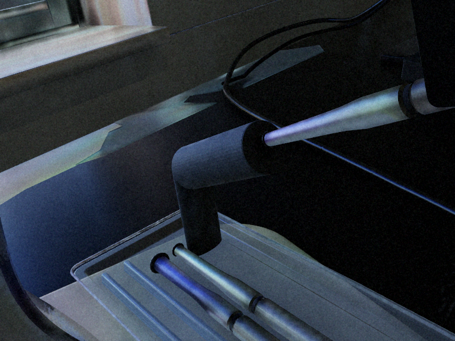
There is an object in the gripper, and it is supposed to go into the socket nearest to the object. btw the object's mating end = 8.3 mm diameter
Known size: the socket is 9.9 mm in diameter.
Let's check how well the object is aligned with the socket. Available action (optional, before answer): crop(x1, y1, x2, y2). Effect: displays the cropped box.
crop(190, 90, 330, 230)
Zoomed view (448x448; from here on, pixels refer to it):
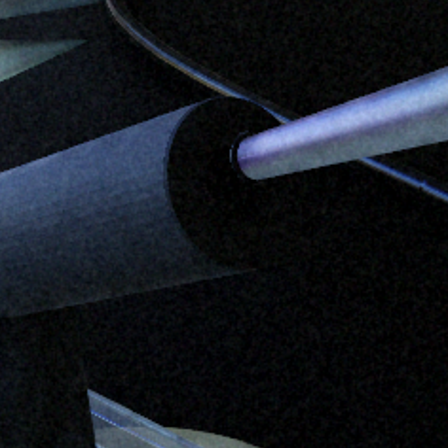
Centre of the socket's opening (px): x=239, y=182
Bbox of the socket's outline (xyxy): [206, 142, 270, 222]
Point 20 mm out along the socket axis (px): x=346, y=153
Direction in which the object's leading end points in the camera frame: [-0.58, 0.13, 0.81]
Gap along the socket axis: 11.9 mm
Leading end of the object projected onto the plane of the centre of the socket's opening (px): x=188, y=176

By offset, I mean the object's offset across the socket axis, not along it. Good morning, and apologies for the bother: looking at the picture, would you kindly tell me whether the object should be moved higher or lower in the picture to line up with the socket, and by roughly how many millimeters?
Lower, by 2.4 mm

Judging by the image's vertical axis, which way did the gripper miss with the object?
Up

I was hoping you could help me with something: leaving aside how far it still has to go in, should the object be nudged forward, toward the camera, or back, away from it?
back

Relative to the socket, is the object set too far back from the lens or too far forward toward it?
Too far forward toward the lens, 7.2 mm.

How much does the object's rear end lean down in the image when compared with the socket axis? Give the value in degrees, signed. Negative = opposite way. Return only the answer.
1

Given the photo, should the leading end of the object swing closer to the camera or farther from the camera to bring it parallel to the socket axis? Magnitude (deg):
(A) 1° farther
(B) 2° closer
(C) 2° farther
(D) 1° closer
C

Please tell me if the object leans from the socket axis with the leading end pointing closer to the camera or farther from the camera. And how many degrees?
Closer, 2°
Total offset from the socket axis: 7.6 mm
